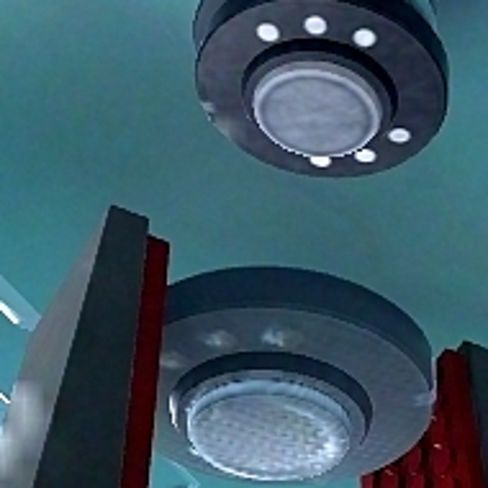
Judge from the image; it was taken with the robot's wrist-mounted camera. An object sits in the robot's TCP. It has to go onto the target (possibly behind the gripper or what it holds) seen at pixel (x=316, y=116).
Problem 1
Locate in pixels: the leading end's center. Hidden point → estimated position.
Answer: [275, 361]

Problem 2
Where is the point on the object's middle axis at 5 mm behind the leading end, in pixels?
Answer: [272, 401]

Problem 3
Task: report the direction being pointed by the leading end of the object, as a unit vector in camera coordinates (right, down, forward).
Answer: [0.04, -0.62, 0.78]

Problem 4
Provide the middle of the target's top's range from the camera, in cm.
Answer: 19.0 cm

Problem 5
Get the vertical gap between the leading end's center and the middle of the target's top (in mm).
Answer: 41 mm

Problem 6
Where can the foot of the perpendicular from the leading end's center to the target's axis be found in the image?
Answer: [270, 374]

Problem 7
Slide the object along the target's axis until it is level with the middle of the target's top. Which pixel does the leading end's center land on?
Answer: [320, 104]

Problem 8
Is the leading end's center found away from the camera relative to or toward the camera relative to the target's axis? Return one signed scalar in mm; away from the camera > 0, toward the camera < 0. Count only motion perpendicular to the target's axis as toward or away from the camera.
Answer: -3

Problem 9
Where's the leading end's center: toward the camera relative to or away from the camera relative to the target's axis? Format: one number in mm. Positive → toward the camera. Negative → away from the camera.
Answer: 3

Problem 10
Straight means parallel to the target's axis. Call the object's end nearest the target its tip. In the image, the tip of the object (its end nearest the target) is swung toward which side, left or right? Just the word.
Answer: left

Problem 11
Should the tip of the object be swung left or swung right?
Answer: It should be swung right.

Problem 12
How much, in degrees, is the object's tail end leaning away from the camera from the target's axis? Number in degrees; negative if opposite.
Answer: 0

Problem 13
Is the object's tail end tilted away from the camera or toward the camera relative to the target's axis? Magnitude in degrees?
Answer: 0°
